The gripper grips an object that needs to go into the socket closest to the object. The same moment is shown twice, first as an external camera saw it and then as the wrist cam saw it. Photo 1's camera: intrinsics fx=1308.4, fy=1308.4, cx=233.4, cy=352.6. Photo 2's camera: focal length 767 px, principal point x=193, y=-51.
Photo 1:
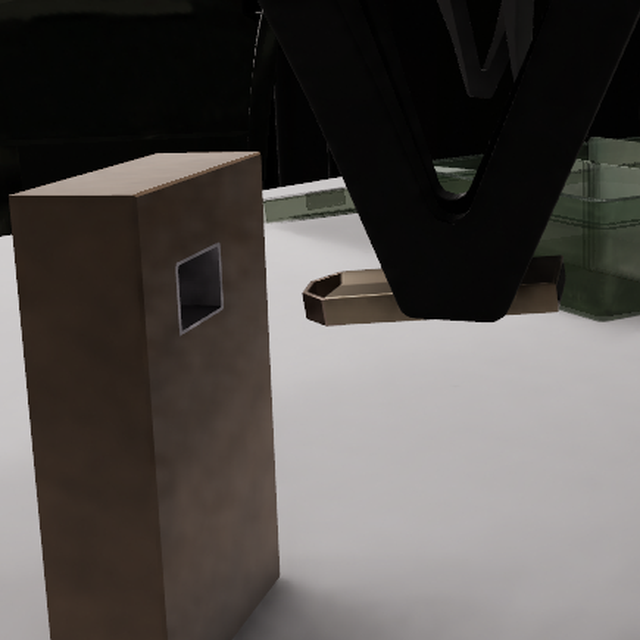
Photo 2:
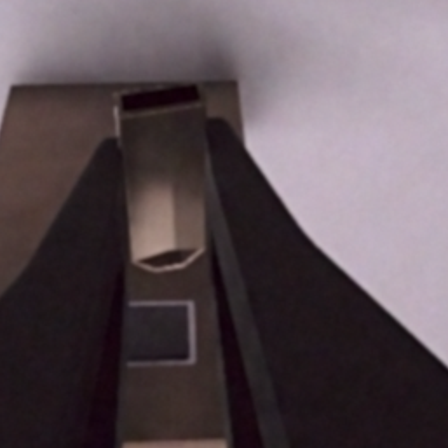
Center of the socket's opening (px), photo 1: x=200, y=287
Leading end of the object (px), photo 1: x=308, y=300
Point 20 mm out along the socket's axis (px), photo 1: x=320, y=290
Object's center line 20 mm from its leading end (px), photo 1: x=438, y=291
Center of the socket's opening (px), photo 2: x=138, y=332
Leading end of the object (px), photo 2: x=167, y=257
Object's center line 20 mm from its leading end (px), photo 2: x=164, y=180
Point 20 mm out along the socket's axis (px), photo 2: x=133, y=259
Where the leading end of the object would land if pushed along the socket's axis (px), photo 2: x=169, y=329
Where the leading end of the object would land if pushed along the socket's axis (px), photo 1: x=188, y=297
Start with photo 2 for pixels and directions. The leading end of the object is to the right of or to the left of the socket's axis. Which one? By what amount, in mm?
Right, 5.4 mm
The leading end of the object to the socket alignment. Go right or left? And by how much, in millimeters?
Left, 5.4 mm
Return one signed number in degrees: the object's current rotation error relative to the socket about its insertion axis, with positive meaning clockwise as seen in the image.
-9
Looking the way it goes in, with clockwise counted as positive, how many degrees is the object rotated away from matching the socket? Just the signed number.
-9
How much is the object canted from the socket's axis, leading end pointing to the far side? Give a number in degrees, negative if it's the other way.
+5
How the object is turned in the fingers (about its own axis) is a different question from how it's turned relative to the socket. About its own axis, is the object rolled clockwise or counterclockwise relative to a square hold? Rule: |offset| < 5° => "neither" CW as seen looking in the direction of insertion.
Counterclockwise
